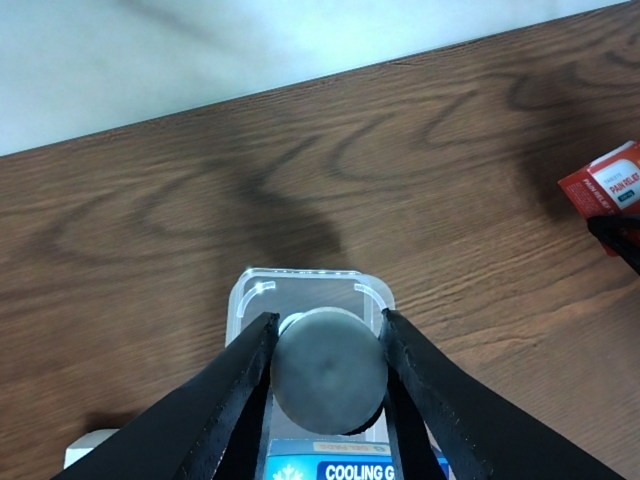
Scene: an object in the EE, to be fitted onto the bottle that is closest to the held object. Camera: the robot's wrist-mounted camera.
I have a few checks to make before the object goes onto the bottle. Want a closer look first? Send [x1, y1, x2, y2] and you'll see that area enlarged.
[220, 210, 490, 480]
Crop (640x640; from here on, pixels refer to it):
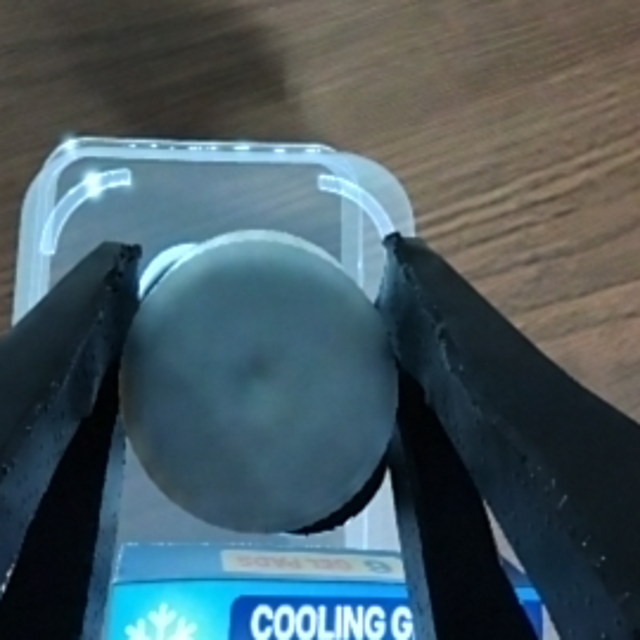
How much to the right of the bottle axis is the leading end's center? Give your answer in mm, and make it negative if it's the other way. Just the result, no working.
-7.2
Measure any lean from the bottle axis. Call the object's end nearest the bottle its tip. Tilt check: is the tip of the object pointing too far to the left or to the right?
right
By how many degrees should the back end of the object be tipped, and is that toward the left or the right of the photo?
8.2°, toward the right.
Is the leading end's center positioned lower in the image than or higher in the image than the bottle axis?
Higher
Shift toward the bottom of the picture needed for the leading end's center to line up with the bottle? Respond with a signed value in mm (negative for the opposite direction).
11.9
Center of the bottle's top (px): (304, 436)
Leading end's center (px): (258, 353)
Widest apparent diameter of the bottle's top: 203 px
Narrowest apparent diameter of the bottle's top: 185 px
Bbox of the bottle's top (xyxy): [210, 337, 395, 540]
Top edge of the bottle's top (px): (303, 337)
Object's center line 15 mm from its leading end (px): (257, 385)
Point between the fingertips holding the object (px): (256, 275)
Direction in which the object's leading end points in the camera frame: [0.03, 0.15, 0.99]
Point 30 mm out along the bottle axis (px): (369, 533)
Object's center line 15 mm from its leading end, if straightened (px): (277, 380)
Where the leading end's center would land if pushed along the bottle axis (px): (250, 343)
